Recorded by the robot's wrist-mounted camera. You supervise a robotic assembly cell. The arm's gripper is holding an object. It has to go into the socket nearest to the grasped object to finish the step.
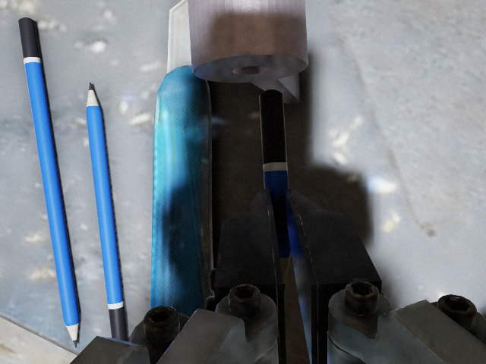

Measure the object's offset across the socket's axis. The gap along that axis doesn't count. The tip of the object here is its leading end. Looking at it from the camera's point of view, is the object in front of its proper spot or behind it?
behind

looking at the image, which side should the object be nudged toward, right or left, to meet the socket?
left

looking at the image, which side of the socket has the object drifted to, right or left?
right

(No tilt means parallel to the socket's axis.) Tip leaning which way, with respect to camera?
Away from the camera.
